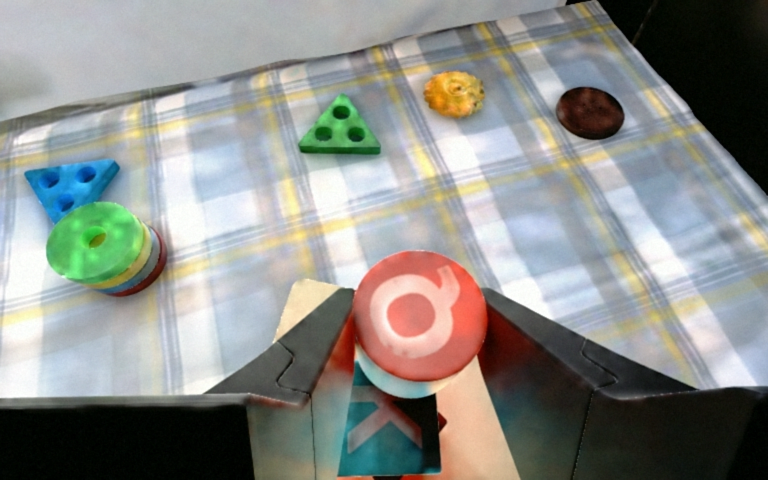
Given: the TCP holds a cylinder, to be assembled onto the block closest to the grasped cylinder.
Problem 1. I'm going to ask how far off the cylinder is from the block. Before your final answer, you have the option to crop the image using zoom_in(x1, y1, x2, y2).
zoom_in(240, 100, 620, 480)
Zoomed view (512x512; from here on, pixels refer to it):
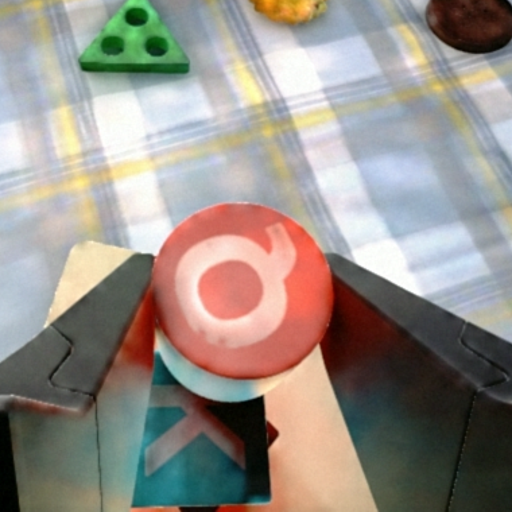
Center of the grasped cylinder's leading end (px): (228, 325)
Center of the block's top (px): (194, 422)
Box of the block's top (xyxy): [118, 345, 274, 509]
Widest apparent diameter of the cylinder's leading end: 149 px
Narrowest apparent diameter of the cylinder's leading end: 143 px
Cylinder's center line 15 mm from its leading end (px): (235, 305)
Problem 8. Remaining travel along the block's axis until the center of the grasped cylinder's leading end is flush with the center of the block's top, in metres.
Hard to tell from nearly end-on: probably 0.0000 to 0.0050 m. A side view would settle it.
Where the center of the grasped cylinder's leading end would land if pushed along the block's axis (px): (227, 328)
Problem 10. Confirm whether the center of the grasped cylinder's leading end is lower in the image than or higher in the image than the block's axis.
Higher
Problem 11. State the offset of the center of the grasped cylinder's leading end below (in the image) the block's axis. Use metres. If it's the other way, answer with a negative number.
-0.0188
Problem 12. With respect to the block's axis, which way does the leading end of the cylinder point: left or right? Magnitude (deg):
1° left
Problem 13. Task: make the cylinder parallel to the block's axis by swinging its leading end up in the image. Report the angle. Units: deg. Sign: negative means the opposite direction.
0
